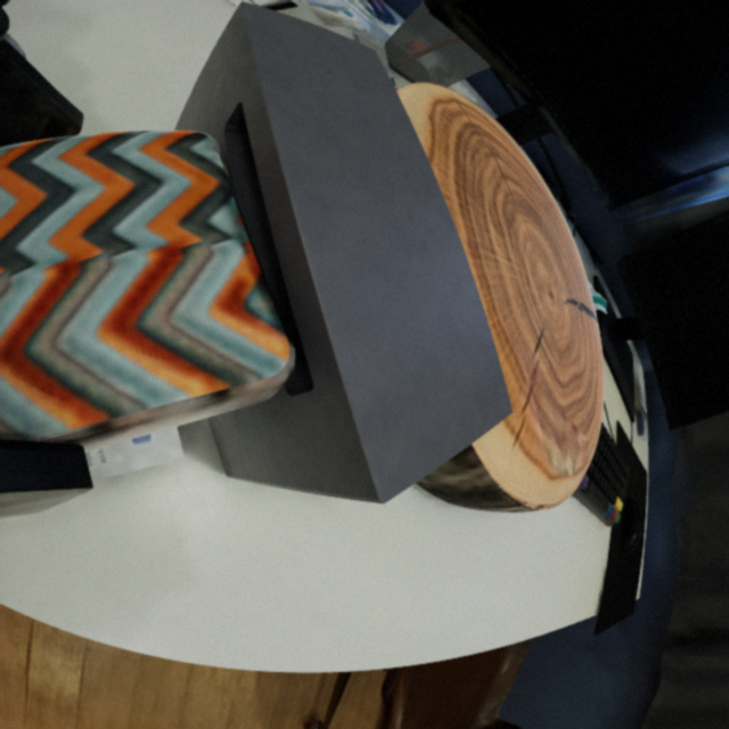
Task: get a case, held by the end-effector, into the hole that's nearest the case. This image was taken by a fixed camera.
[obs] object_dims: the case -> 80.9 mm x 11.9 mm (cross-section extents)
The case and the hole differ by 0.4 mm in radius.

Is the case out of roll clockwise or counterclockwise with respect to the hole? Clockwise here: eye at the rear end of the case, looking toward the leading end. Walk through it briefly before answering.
Across its leading end, its midline runs from (211, 150) to (293, 373)
Matched to the hole, that would run from (220, 127) to (277, 385)
So it's rolled about 14° counterclockwise
Final answer: Counterclockwise

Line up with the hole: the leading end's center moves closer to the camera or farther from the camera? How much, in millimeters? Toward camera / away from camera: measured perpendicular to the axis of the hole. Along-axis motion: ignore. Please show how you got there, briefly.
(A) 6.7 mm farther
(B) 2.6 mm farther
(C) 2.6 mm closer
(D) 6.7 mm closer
Leading end at (241, 237), hole at (256, 231)
Gap along the axis ≈ 3.1 mm
Pushed straight in, it lands at (252, 236)
Its miss has a component of 4.7 px farther from the camera
Scale that way ≈ 1.84 px/mm
Offset = 4.7 / 1.84 = 2.6 mm
Final answer: C

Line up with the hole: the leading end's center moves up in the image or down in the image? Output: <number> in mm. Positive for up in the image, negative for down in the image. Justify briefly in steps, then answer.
Leading end at (241, 237), hole at (256, 231)
Gap along the axis ≈ 3.1 mm
Pushed straight in, it lands at (252, 236)
Its miss has a component of 5.1 px down in the image
Scale that way ≈ 3.97 px/mm
Offset = 5.1 / 3.97 = 1.3 mm
Final answer: 1.3

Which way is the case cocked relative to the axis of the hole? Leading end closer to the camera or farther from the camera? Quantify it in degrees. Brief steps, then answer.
If it were straight, the case would be seen about 65° from end-on
It's seen about 68° from end-on
Its rear end leans 68 - 65 = 3° farther from the camera, so its leading end points closer to the camera
Final answer: 3° closer

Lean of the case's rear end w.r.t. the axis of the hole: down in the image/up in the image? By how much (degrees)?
1° down
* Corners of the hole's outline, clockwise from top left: (241, 99), (315, 390), (287, 397), (223, 128)
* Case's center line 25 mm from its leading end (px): (140, 246)
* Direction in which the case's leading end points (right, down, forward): [0.76, -0.21, 0.62]
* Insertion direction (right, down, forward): [0.72, -0.21, 0.67]
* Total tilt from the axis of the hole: 4°
